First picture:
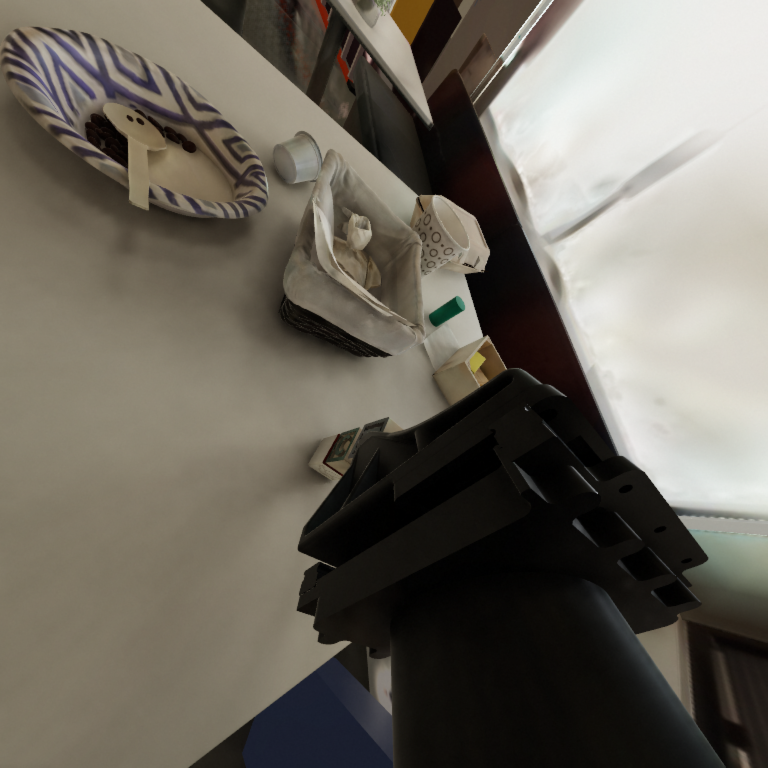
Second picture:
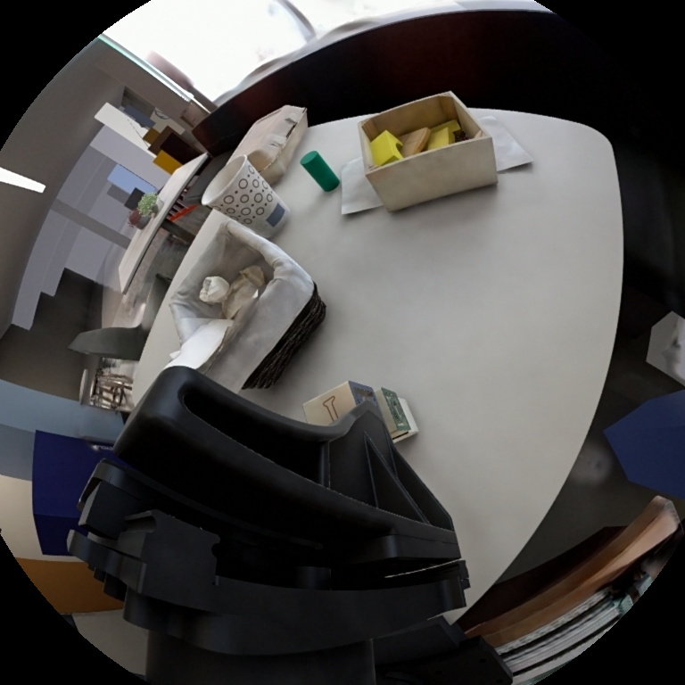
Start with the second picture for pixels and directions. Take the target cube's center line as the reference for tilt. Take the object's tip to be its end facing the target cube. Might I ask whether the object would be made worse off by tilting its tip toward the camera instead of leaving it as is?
Yes
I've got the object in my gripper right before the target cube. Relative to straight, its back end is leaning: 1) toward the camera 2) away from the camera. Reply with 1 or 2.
2
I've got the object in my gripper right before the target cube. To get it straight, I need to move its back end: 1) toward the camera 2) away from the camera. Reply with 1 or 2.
1
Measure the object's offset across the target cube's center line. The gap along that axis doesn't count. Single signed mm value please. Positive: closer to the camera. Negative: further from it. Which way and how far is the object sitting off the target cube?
-1
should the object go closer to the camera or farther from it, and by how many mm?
closer to the camera, 1 mm
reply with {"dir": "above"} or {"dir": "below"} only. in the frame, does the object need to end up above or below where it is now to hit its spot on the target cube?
{"dir": "above"}
